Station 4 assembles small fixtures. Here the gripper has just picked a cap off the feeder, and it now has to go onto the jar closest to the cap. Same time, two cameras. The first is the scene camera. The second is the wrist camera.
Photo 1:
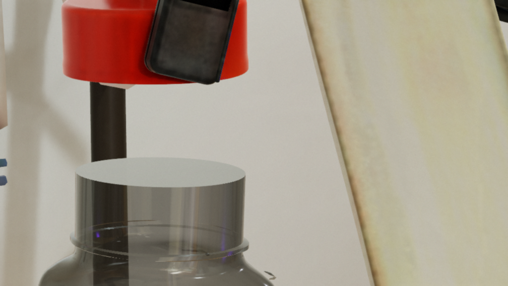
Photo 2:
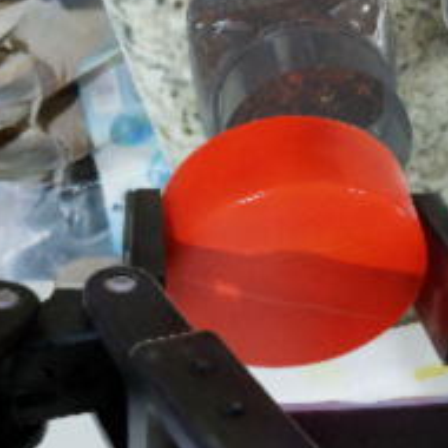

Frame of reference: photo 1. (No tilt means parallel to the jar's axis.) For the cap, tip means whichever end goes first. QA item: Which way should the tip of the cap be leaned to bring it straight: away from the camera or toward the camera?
The tip should be leaned 1.9° toward the camera.
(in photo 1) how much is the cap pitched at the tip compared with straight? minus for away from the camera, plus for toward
-1.9°
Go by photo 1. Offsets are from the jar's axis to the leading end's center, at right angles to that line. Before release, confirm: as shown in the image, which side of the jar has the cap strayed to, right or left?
Left
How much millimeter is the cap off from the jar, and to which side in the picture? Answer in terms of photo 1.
1.6 mm to the left
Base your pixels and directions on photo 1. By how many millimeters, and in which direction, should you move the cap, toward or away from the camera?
12.3 mm toward the camera
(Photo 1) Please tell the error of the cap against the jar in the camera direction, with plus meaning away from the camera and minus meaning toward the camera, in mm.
+12.3 mm
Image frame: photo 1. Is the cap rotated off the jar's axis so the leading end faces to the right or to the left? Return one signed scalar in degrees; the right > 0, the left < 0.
3.0
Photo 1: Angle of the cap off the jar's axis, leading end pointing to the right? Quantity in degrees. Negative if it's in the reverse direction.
3.0
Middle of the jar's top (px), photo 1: [160, 171]
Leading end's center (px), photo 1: [156, 72]
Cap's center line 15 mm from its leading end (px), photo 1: [154, 22]
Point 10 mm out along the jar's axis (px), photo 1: [161, 137]
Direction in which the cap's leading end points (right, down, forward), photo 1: [0.03, 0.98, 0.19]
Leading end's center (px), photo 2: [283, 216]
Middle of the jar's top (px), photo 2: [316, 154]
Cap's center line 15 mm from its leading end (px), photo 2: [291, 266]
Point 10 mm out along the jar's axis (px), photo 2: [323, 177]
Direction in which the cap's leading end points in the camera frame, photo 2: [-0.03, -0.56, 0.83]
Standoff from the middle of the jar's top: 0.0278 m
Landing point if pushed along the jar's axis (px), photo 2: [270, 146]
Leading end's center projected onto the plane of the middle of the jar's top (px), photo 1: [155, 164]
